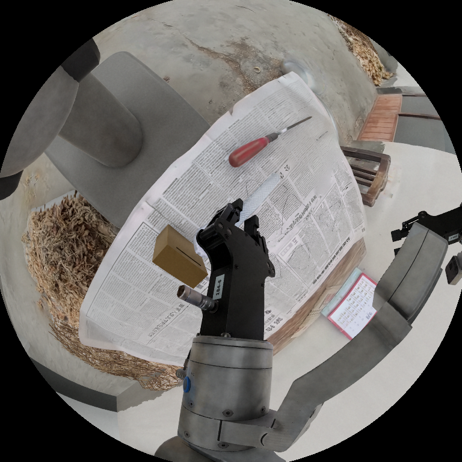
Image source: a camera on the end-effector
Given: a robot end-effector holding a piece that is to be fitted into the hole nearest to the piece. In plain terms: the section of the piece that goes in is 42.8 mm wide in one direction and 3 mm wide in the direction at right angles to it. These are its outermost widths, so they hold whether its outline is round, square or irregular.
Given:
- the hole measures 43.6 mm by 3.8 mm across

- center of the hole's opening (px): (189, 257)
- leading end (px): (199, 255)
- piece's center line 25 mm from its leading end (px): (211, 242)
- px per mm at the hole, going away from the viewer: 0.2
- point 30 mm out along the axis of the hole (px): (205, 240)
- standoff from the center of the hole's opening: 9 mm
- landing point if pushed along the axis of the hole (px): (194, 259)

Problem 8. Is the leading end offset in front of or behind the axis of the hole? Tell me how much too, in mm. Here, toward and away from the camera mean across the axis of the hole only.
Can't tell exactly from this view: somewhere between 8 mm in front and 10 mm behind. A closer look or another angle would help.

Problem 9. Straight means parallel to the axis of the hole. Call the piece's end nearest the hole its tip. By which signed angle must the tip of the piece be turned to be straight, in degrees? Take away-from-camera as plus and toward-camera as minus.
-6°

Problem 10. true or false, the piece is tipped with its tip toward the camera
false
